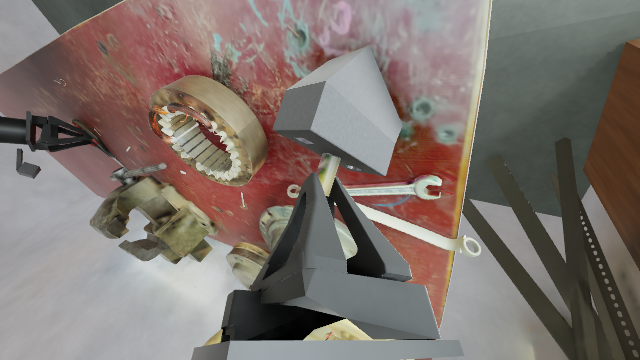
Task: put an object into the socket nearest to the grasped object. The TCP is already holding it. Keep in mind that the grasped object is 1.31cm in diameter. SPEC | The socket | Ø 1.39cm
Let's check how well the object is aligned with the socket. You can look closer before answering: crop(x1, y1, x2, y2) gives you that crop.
crop(270, 120, 370, 220)
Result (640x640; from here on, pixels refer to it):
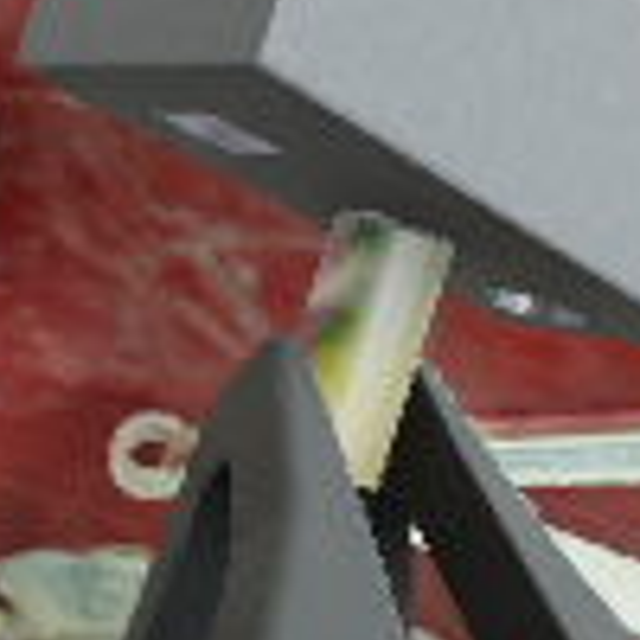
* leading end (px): [392, 236]
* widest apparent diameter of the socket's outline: 121 px
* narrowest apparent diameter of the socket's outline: 24 px
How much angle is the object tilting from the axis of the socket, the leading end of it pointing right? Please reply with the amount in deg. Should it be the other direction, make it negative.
0
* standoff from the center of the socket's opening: 2.2 mm
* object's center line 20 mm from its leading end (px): [337, 410]
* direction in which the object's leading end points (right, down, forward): [0.30, -0.95, 0.06]
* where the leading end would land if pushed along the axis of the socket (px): [398, 217]
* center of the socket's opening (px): [395, 231]
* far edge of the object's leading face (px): [389, 246]
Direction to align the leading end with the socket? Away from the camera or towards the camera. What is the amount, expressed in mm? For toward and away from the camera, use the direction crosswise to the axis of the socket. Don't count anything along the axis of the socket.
Hard to tell from this view: probably between 1.0 mm towards and 15.0 mm away. A closer look or another angle would help.
